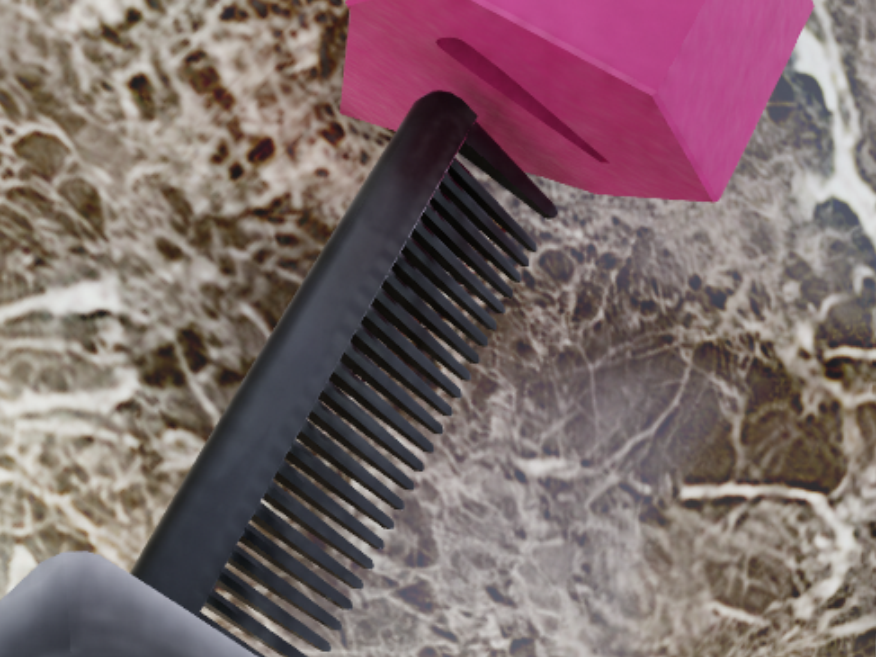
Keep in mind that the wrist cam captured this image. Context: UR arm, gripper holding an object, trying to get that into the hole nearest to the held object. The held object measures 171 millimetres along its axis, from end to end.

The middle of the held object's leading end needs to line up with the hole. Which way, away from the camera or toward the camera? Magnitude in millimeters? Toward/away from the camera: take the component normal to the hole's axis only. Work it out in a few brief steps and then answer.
Leading end at (496, 148), hole at (527, 102)
Gap along the axis ≈ 6.3 mm
Pushed straight in, it lands at (519, 109)
Its miss has a component of 9.6 px away from the camera
Scale that way ≈ 2.25 px/mm
Offset = 9.6 / 2.25 = 4.3 mm
Answer: toward, 4.3 mm

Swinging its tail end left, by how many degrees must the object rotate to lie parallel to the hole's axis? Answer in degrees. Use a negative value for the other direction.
1

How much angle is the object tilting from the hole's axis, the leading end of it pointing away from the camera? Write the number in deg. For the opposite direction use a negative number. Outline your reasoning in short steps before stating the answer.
If it were straight, the object would be seen about 75° from end-on
It's seen about 52° from end-on
Its tail end leans 75 - 52 = 23° toward the camera, so its leading end points away from the camera
Answer: 23

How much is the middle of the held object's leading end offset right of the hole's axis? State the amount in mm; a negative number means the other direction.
-0.5
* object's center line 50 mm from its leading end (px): (327, 468)
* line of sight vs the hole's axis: 73°
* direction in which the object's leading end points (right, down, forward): [0.35, -0.71, 0.62]
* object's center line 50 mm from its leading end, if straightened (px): (308, 485)
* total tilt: 23°
